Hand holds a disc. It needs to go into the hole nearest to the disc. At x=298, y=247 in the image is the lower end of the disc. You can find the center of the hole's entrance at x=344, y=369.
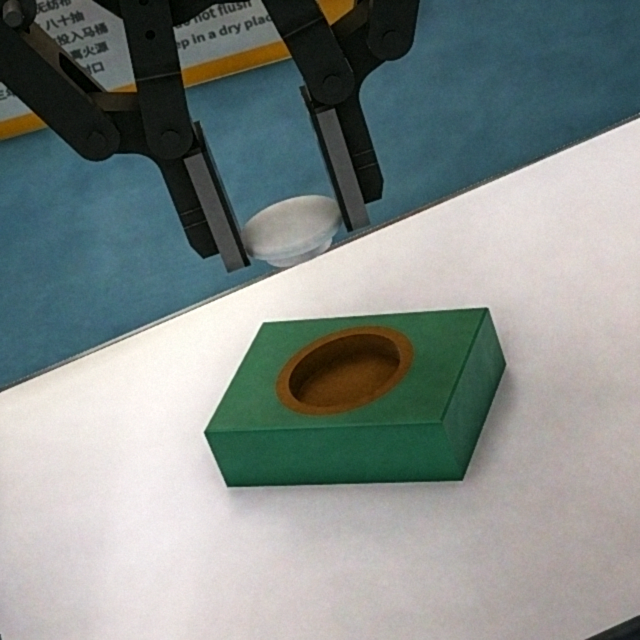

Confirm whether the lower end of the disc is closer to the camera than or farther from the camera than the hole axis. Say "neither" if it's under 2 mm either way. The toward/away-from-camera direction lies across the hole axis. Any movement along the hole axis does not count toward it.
Farther
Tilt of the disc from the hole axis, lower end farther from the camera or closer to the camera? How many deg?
Closer, 3°
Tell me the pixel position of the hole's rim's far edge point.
x=333, y=340
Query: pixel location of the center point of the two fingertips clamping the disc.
x=288, y=216
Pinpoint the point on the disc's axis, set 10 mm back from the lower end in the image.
x=287, y=217
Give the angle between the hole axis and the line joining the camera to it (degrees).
57°
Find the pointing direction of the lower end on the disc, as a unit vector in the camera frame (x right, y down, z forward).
[0.29, 0.83, 0.48]
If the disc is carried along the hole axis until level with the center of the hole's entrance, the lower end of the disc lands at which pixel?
x=334, y=343
